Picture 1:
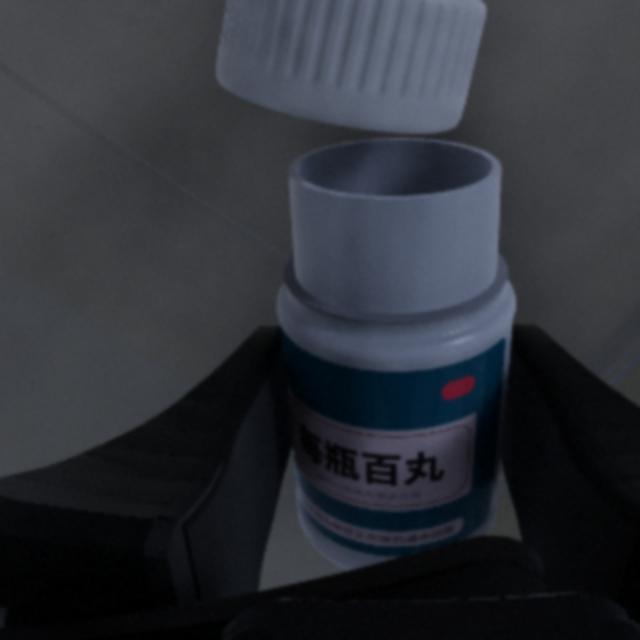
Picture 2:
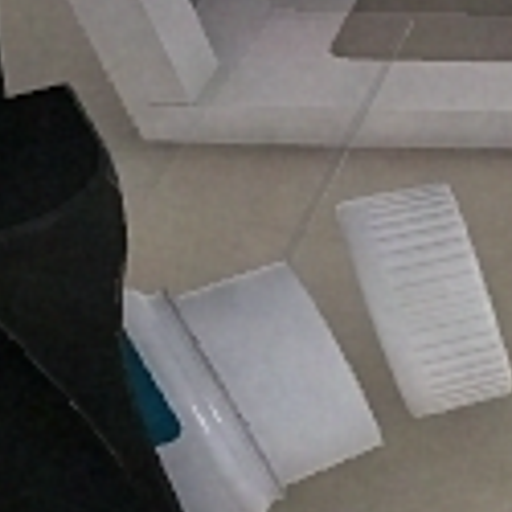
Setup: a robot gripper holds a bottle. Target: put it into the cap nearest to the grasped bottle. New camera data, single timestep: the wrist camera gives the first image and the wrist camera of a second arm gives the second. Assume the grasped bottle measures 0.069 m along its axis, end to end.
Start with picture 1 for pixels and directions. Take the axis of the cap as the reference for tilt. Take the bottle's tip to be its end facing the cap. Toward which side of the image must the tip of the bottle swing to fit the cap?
Right
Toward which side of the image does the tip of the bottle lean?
Left
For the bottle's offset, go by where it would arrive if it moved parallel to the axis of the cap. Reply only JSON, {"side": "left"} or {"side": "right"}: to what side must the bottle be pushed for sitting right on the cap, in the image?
{"side": "left"}
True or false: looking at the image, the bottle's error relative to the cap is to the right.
True
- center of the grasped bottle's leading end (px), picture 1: (394, 164)
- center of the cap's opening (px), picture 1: (338, 95)
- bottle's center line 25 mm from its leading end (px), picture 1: (396, 315)
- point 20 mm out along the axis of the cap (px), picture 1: (313, 221)
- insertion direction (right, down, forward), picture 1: [0.20, -0.92, -0.33]
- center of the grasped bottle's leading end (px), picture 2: (333, 355)
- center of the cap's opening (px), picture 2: (377, 314)
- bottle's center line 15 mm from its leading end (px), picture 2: (238, 392)
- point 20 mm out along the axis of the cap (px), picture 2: (252, 344)
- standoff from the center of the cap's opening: 8.0 mm
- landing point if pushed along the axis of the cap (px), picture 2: (383, 343)
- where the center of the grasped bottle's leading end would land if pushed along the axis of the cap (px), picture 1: (406, 111)
